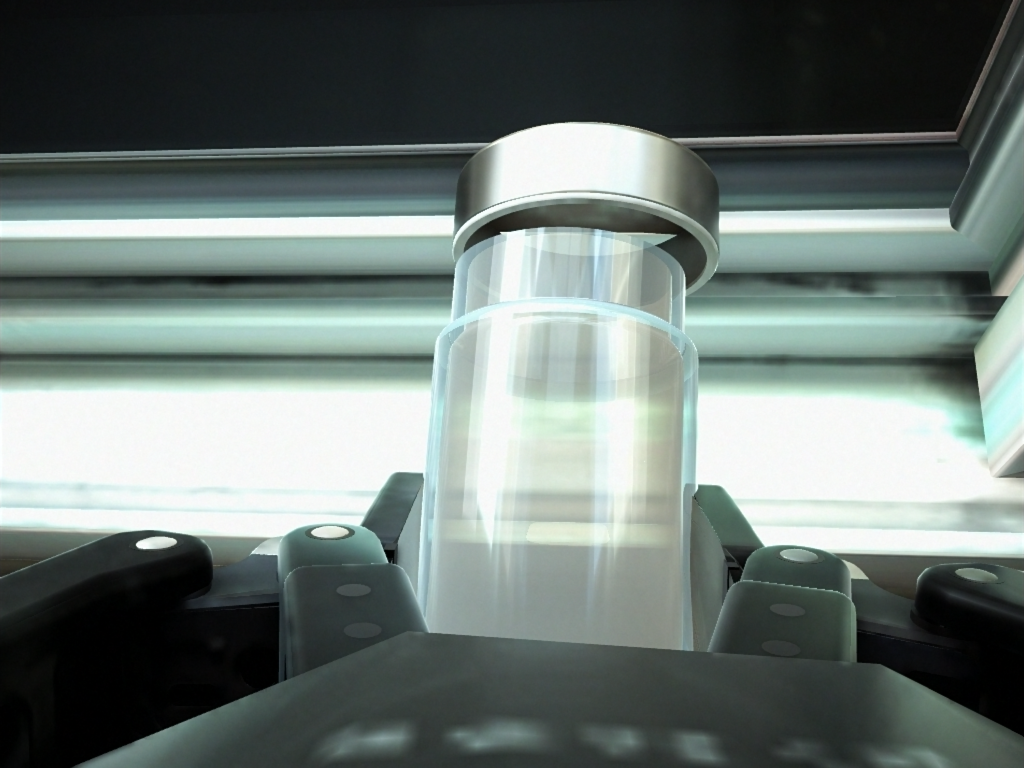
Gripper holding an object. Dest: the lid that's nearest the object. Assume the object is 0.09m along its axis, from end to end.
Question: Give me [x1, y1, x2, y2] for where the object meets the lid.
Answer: [280, 100, 880, 700]
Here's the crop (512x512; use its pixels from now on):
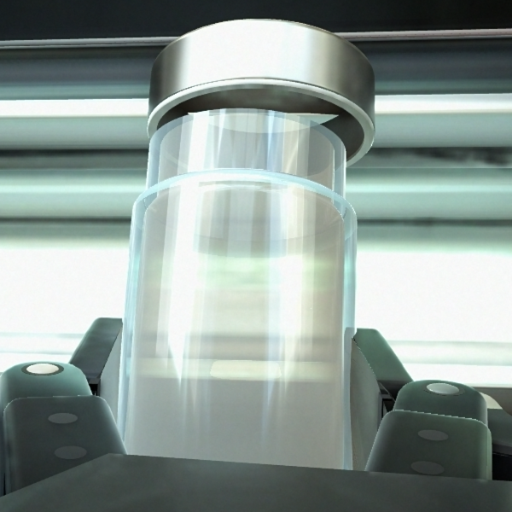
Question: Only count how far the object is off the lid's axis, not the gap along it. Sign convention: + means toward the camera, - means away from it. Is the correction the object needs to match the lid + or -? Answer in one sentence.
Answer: The correction is +.
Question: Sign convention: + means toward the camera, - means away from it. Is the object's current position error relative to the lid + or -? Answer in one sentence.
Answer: The error is -.
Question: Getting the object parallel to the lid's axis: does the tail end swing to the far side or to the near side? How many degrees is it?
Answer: 0 degrees
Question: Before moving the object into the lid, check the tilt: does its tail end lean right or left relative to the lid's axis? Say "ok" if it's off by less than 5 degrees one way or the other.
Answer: ok
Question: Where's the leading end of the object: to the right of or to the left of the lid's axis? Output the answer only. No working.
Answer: left
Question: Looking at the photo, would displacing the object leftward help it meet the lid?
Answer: No
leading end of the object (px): (246, 152)
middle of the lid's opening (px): (259, 138)
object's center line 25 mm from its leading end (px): (241, 274)
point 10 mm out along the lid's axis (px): (257, 185)
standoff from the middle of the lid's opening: 0.0022 m
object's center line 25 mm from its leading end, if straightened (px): (241, 273)
